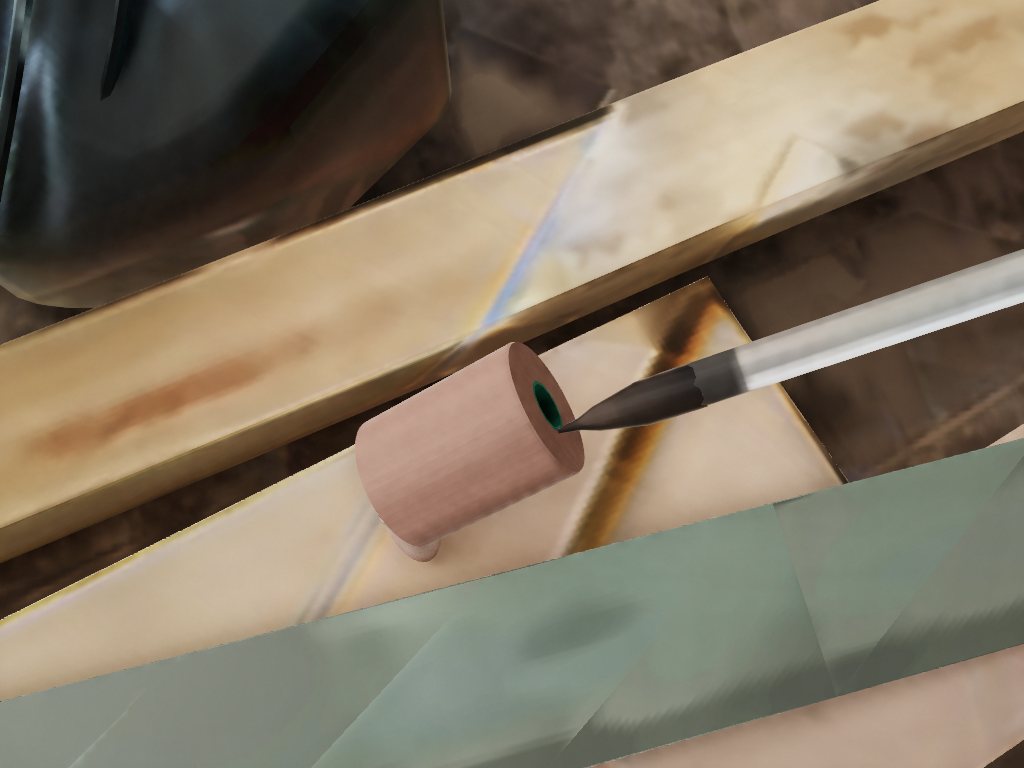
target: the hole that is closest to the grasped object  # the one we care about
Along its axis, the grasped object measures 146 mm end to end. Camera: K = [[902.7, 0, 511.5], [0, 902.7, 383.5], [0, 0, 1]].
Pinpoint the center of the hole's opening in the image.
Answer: (547, 405)

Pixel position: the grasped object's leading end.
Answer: (558, 431)

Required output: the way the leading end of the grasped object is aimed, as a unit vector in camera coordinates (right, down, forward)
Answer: [-0.91, 0.32, 0.25]

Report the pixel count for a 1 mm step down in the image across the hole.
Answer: 5.6

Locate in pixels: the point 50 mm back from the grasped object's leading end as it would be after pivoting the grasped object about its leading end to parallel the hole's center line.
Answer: (837, 291)

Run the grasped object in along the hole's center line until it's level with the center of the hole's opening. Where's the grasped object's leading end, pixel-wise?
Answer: (547, 436)

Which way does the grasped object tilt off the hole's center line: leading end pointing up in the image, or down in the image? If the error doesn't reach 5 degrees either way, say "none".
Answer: up

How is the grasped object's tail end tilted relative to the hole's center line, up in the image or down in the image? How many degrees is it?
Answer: down, 8 degrees

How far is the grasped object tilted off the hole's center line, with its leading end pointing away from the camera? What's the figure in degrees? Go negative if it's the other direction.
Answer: -4

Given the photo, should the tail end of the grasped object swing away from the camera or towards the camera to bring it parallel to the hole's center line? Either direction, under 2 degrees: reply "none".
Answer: towards

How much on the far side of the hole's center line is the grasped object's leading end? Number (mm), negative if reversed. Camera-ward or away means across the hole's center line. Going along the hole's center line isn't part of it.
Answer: -8

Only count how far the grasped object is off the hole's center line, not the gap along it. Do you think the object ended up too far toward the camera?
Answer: Yes
